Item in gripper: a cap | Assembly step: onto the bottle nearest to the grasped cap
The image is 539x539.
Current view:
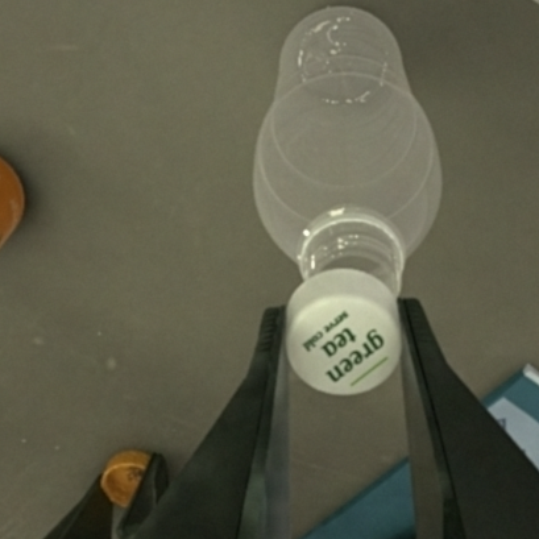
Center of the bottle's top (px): [353, 290]
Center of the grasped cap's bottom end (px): [342, 318]
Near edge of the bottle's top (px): [351, 251]
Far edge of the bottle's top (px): [354, 327]
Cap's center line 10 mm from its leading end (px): [343, 341]
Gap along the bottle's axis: 5 mm
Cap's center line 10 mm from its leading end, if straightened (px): [343, 344]

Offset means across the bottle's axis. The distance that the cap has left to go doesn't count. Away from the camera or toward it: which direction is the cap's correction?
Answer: Toward the camera.

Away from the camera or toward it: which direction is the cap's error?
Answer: Away from the camera.

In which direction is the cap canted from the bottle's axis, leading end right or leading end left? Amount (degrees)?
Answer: 1° left

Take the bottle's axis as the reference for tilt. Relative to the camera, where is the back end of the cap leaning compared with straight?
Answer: Toward the camera

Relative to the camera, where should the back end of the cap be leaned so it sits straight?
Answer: Away from the camera
